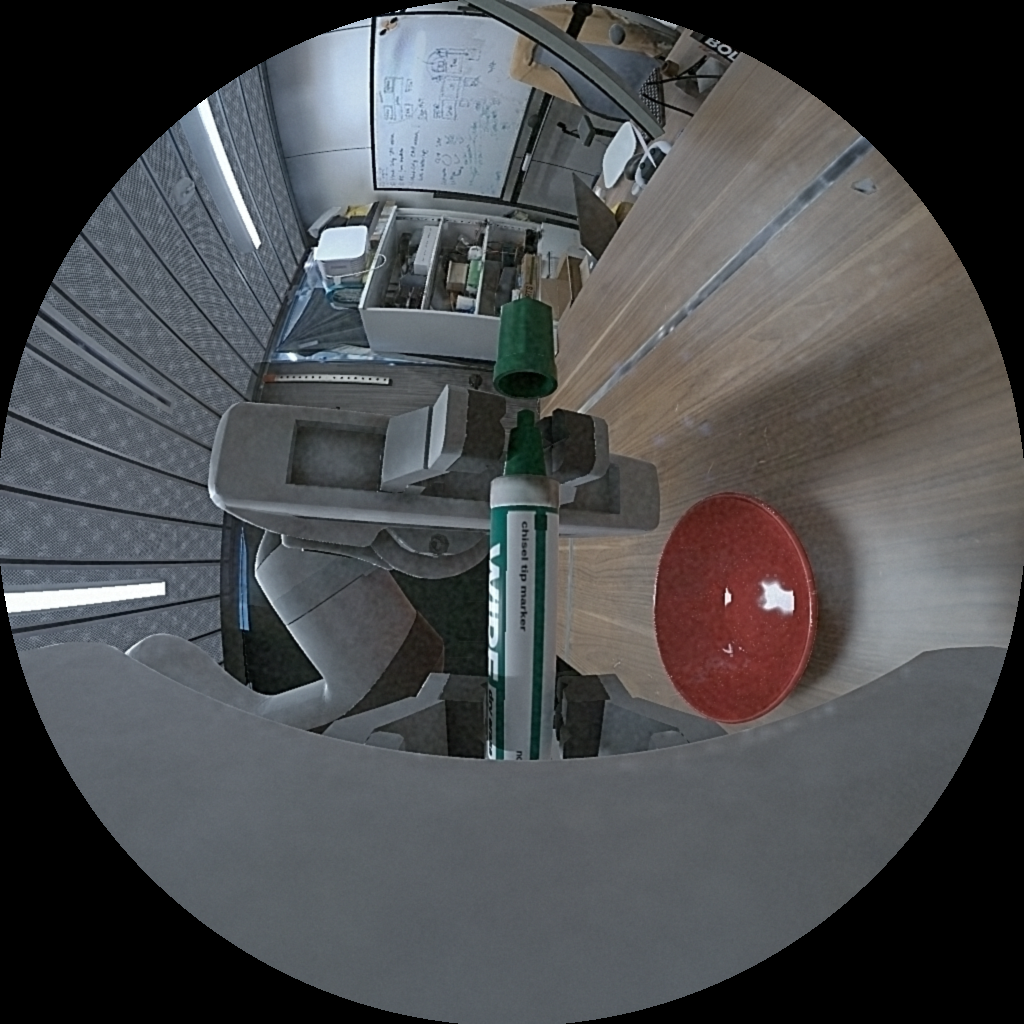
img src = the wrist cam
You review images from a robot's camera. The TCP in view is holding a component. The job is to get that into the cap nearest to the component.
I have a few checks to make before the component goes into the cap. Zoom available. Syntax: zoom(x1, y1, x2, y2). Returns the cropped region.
zoom(420, 290, 660, 530)
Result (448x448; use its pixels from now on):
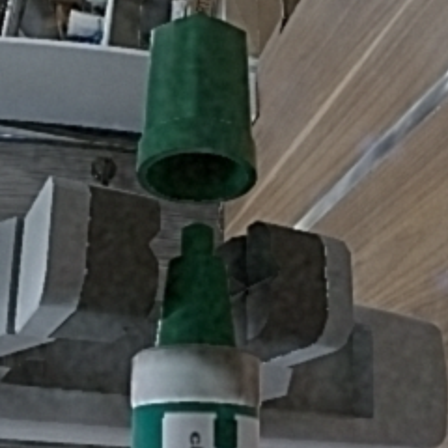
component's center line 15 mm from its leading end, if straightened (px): (195,319)
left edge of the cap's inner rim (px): (145,177)
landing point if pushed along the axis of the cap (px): (198,170)
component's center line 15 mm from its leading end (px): (196,320)
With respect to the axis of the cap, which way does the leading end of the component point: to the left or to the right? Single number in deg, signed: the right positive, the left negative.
-1
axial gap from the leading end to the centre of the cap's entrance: 7.6 mm
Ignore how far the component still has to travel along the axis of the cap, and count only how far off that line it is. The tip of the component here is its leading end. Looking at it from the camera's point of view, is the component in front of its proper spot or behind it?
front
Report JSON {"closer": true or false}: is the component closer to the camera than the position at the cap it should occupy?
{"closer": true}
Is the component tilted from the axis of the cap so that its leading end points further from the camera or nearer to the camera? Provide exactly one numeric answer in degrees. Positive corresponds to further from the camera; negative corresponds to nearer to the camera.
-1
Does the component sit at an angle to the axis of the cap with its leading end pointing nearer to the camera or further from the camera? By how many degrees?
1 degree nearer
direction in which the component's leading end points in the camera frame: [0.02, -0.99, 0.12]
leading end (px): (197,217)
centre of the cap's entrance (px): (196,178)
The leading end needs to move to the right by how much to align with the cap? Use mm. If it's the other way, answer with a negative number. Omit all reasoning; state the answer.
-0.2
